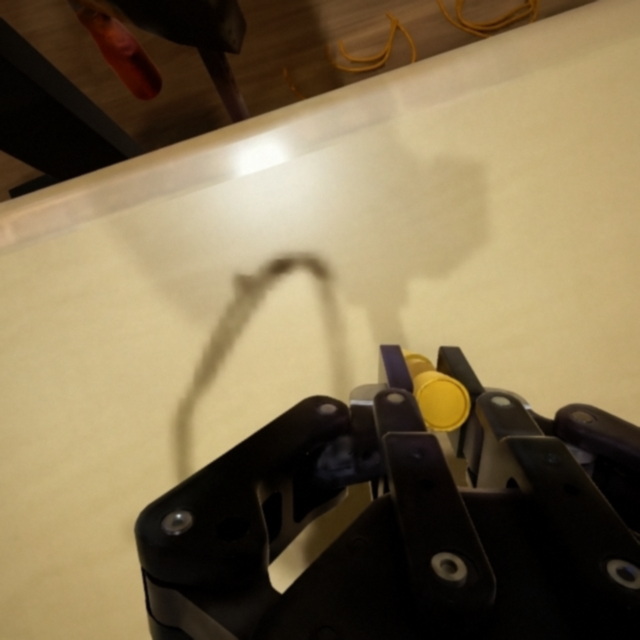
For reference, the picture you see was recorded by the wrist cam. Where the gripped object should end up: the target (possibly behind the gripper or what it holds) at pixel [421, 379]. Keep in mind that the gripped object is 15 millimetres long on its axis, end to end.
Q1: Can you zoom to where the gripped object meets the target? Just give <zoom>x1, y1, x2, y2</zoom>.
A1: <zoom>370, 340, 470, 440</zoom>
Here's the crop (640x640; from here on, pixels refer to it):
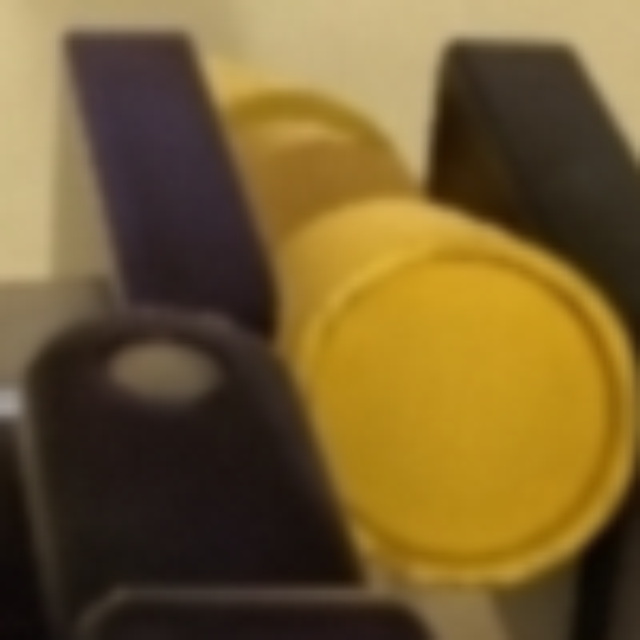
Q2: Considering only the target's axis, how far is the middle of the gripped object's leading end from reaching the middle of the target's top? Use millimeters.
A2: Hard to tell when looking along the axis: roughly 2 to 19 mm. A side view would help.
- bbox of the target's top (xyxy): [216, 137, 443, 363]
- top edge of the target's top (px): (329,136)
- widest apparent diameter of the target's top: 228 px
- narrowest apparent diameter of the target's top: 222 px
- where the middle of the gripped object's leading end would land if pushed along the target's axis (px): (354,330)
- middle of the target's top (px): (330,250)
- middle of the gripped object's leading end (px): (392,358)
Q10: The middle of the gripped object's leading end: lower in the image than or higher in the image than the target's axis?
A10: lower
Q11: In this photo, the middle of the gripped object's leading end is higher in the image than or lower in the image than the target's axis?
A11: lower
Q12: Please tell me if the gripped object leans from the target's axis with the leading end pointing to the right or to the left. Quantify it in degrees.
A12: 0°
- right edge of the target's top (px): (444,251)
